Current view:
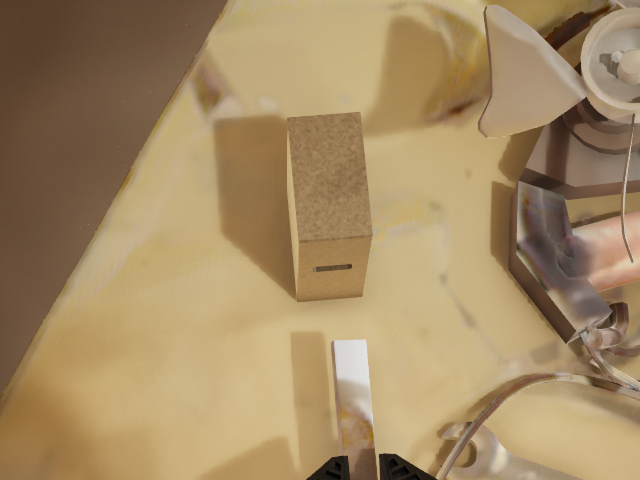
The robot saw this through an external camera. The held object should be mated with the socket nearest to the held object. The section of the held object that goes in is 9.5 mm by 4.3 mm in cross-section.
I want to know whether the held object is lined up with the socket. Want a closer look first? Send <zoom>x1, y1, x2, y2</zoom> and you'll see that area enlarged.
<zoom>190, 180, 480, 470</zoom>
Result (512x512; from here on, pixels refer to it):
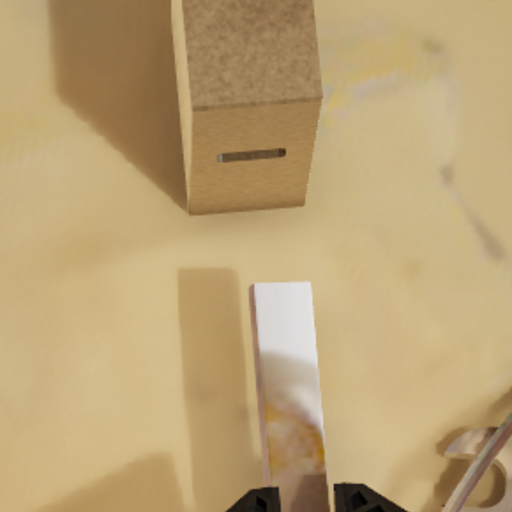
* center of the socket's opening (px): (251, 155)
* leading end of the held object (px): (279, 285)
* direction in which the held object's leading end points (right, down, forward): [-0.08, -0.96, 0.26]
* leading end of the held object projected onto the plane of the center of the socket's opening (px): (267, 158)
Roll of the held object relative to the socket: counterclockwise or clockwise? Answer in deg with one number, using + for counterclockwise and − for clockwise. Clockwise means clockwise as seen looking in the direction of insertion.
-10.8
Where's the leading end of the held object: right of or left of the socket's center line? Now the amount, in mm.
2 mm right
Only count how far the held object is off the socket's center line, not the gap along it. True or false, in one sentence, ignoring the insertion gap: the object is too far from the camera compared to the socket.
True, it is too far from the camera.
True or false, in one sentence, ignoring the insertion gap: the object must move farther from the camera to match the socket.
False, it must not move farther from the camera.
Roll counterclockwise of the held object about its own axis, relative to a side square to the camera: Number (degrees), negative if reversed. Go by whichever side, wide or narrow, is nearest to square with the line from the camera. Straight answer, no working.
-13.7
